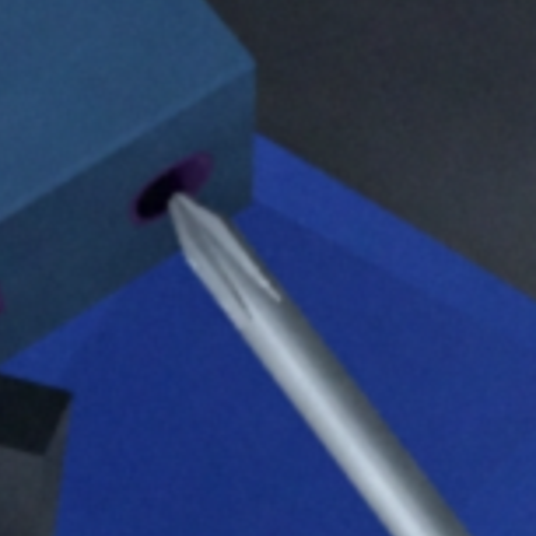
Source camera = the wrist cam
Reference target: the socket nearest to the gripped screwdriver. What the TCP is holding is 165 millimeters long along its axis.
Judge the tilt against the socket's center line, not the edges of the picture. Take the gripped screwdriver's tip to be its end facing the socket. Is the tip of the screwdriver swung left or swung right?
It's swung right.
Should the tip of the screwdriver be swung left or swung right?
It should be swung left.
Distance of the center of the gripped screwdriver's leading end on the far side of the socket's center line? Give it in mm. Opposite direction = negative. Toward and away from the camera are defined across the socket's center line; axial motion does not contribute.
-1
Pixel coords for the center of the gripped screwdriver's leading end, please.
x=177, y=197
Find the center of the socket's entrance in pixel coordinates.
x=171, y=189
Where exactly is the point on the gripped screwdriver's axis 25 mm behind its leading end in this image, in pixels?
x=388, y=478
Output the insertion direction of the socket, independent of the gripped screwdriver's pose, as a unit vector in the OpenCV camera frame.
[-0.64, -0.76, 0.11]
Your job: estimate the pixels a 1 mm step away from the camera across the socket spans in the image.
5.5
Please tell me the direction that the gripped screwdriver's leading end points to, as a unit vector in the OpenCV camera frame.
[-0.61, -0.78, 0.15]
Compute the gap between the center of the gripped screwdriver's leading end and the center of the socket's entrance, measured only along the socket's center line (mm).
1 mm
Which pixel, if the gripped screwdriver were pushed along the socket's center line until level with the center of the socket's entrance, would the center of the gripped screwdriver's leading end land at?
x=168, y=186
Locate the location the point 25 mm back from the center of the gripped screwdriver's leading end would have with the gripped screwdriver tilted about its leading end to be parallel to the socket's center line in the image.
x=402, y=470
